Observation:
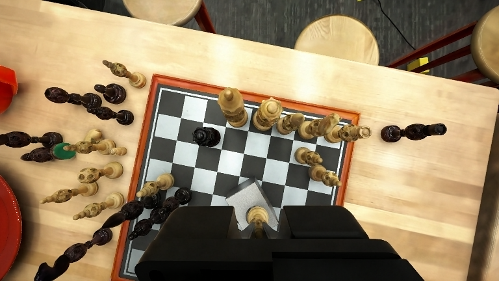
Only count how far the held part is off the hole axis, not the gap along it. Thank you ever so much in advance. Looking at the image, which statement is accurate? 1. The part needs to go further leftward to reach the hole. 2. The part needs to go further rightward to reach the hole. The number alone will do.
1
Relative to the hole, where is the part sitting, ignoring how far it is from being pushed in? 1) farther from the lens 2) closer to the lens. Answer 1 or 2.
2
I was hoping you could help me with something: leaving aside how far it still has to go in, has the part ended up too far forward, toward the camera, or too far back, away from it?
forward
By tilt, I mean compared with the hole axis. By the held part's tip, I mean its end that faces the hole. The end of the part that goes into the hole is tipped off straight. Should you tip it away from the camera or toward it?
toward
